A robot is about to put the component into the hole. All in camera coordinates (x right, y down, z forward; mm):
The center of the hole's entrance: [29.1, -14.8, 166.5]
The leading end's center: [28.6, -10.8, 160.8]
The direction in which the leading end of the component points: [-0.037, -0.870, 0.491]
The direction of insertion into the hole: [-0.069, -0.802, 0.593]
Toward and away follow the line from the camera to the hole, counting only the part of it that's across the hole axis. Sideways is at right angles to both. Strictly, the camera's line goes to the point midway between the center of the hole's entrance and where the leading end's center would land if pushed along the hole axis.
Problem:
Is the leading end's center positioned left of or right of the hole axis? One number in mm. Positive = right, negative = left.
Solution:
-0.3
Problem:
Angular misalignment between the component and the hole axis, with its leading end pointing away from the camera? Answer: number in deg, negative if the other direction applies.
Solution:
-6
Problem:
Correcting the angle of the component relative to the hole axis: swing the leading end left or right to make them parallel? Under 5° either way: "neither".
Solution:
neither
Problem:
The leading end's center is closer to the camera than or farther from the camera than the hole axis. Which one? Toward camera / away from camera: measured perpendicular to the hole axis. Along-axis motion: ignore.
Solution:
closer
